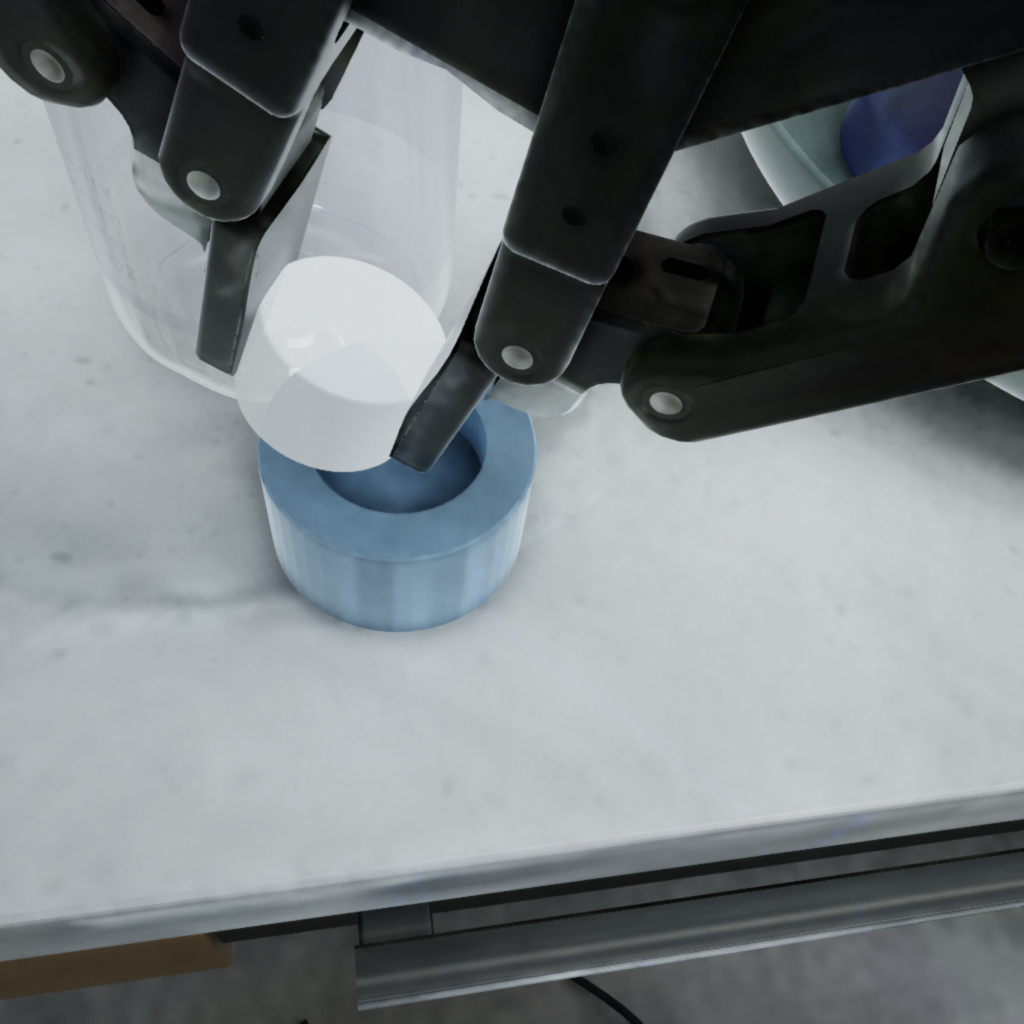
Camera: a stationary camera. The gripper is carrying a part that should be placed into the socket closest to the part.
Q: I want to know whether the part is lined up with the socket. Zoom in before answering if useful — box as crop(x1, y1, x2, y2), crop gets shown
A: crop(120, 100, 700, 680)
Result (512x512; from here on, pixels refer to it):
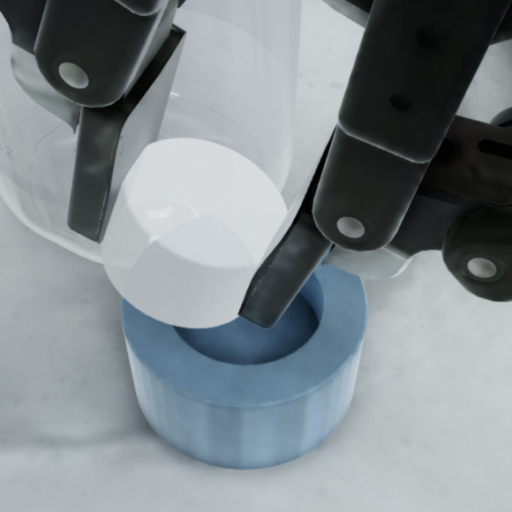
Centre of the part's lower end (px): (182, 262)
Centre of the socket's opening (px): (246, 299)
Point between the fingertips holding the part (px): (191, 242)
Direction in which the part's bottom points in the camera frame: [-0.41, 0.53, 0.75]
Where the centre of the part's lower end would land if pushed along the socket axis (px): (185, 293)
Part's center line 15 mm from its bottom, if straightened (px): (176, 206)

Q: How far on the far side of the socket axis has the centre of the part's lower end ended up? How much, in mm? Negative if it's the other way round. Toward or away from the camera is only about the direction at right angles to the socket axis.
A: 2.1

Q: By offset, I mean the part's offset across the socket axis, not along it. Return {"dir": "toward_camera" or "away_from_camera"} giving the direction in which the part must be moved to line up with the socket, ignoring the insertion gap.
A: {"dir": "toward_camera"}
